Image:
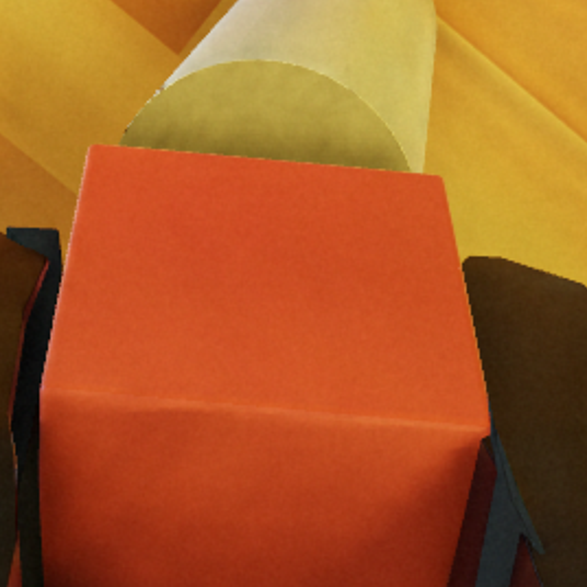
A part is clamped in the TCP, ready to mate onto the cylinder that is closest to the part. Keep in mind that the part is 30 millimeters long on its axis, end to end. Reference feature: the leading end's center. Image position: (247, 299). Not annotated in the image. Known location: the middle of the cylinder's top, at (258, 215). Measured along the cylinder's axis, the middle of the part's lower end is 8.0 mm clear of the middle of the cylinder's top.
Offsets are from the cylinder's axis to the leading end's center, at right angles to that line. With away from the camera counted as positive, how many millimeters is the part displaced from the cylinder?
5 mm

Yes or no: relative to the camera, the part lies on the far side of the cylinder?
Yes

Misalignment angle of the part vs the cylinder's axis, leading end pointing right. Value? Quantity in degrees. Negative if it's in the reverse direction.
-13

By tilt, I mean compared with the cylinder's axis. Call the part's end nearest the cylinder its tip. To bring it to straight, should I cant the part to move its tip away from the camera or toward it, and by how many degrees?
Tip away from the camera, 11°

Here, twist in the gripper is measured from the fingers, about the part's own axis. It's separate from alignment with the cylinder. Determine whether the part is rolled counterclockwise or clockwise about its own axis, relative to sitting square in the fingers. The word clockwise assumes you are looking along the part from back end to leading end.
Clockwise
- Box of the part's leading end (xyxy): [77, 138, 445, 436]
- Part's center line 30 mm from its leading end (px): (244, 556)
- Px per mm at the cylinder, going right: 10.8
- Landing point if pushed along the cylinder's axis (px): (260, 266)
